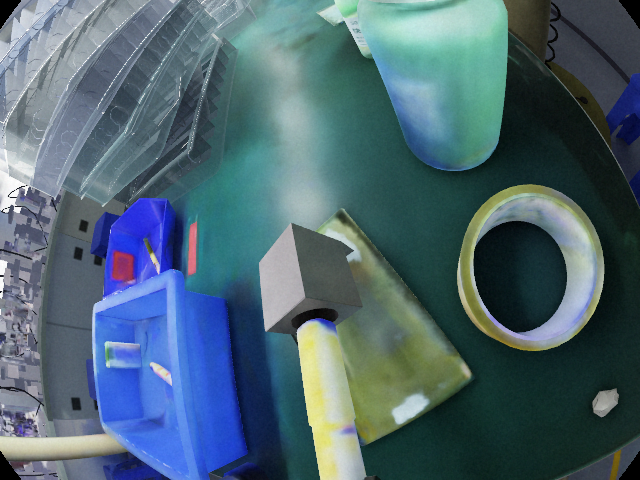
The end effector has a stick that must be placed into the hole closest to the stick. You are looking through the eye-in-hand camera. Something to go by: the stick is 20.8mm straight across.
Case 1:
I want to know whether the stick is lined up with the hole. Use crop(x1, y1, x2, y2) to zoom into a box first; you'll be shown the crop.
crop(240, 260, 460, 480)
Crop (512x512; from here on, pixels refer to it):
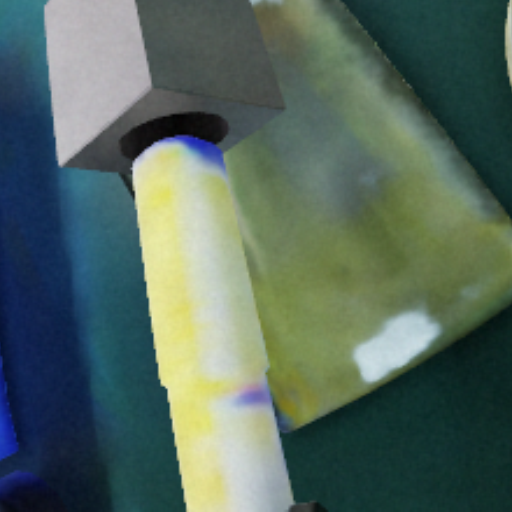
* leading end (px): x=176, y=153
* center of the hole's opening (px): x=174, y=139
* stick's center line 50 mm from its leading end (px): x=213, y=361
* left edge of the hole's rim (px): x=117, y=150
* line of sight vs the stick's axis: 60°
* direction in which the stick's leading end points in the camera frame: [-0.15, -0.65, 0.75]
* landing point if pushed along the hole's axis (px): x=173, y=140

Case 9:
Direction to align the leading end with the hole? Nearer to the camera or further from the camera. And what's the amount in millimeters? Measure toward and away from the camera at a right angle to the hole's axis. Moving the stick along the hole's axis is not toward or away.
0 mm

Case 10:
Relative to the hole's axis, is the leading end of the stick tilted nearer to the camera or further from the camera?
further

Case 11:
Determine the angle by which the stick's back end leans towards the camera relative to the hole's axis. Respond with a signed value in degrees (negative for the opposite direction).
+8

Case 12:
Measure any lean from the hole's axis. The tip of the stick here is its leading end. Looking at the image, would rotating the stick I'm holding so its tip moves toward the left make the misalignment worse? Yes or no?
No

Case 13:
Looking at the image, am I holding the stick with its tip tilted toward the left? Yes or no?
No
